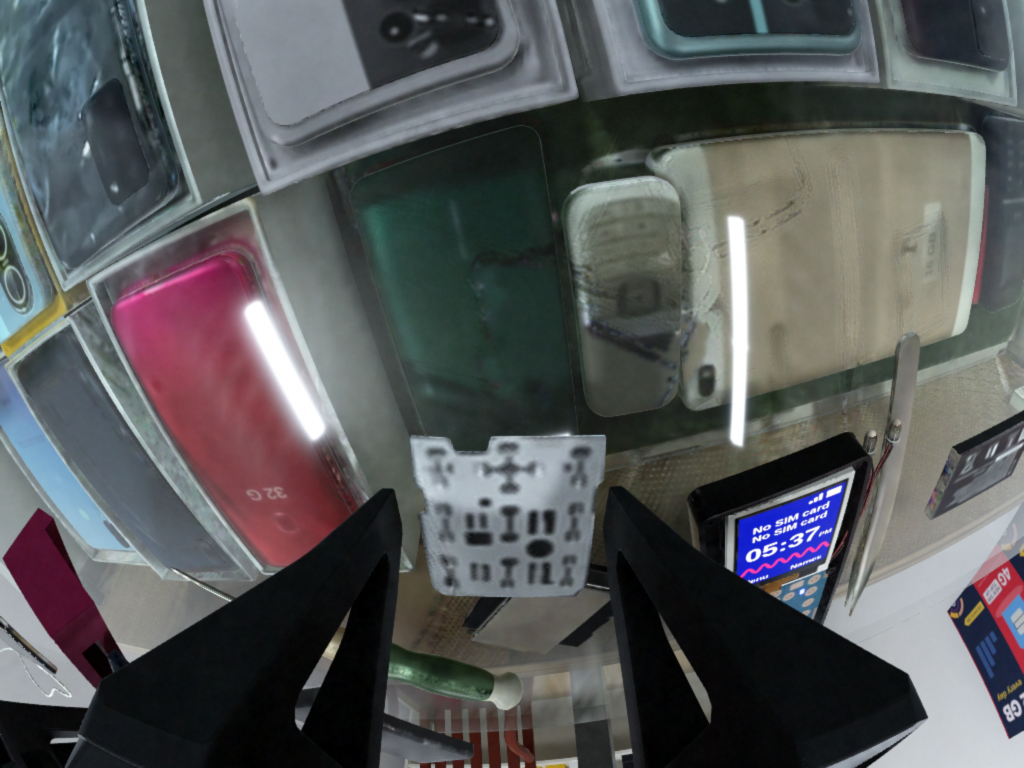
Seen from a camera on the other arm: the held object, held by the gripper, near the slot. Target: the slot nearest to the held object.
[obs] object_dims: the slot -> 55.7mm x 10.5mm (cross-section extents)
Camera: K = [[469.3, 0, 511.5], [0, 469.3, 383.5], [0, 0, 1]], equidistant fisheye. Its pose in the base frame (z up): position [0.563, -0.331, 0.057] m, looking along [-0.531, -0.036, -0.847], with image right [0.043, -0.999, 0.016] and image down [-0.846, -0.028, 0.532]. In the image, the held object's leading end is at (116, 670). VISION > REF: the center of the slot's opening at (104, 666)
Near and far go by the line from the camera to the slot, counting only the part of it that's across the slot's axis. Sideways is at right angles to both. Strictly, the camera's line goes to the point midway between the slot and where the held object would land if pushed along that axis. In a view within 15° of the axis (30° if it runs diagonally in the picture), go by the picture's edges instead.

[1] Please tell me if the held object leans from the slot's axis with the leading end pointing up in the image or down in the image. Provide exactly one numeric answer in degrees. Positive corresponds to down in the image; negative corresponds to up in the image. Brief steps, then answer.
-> Leading end at (116, 670)
10 mm back along its center line: (132, 685)
If it were straight, that would be at (130, 686)
The difference has a component of 1.8 px up in the image
At about 1.9 px/mm, that's 1.8 / 1.9 = 0.9 mm
Its tail end leans asin(0.9 / 10) = 5° that way, so its leading end points down in the image
Final answer: +5

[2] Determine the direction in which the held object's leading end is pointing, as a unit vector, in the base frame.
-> [0.43, 0.85, -0.30]

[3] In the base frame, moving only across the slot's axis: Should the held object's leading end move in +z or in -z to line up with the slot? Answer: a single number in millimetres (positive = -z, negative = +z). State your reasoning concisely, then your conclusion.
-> Move down in the image ≈ 3.7 mm, along [0.13, 0.37, 0.92]
Move away from the camera ≈ 0.3 mm, along [-0.91, 0.41, -0.03]
z: 3.7 × 0.92 + 0.3 × -0.03 = 3.4 mm
Final answer: -3.4

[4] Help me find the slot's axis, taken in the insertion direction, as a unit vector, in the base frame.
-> [0.39, 0.84, -0.39]

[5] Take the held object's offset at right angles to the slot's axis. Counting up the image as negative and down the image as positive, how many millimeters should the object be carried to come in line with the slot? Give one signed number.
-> +3.7 mm

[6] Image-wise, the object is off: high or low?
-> High

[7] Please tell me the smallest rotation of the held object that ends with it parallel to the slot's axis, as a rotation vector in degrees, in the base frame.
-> [-5, 3, 1]

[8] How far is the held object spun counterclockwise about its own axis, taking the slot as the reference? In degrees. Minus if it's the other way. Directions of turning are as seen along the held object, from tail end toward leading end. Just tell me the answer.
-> -6

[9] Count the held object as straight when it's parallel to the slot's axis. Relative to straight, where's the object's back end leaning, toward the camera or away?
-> It's leaning away from the camera.
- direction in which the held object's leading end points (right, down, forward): [-0.84, -0.54, 0.00]
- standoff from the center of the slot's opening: 5.0 mm
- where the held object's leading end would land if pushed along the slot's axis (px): (109, 661)
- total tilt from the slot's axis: 6°
